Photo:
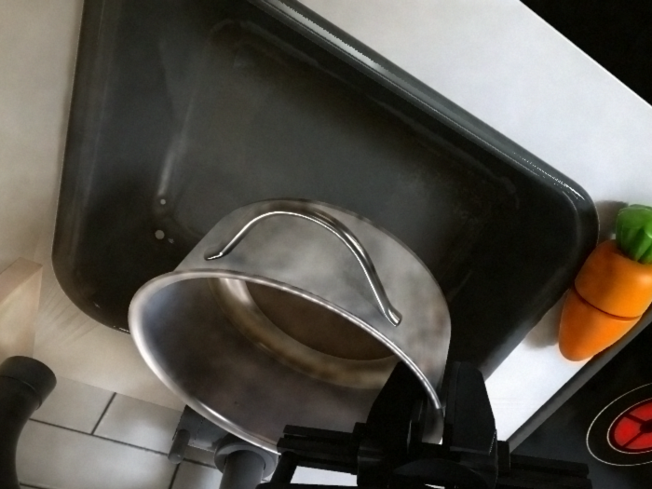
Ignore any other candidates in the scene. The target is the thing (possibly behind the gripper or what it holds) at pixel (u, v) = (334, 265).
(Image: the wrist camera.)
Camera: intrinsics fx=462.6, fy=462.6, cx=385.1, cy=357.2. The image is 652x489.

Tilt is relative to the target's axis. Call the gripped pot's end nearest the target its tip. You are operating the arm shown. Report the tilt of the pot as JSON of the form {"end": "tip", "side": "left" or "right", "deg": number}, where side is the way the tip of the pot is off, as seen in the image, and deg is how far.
{"end": "tip", "side": "right", "deg": 18}

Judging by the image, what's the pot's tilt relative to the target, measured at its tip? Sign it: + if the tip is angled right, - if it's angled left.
18°

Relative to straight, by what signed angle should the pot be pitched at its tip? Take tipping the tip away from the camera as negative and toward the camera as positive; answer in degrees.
-16°
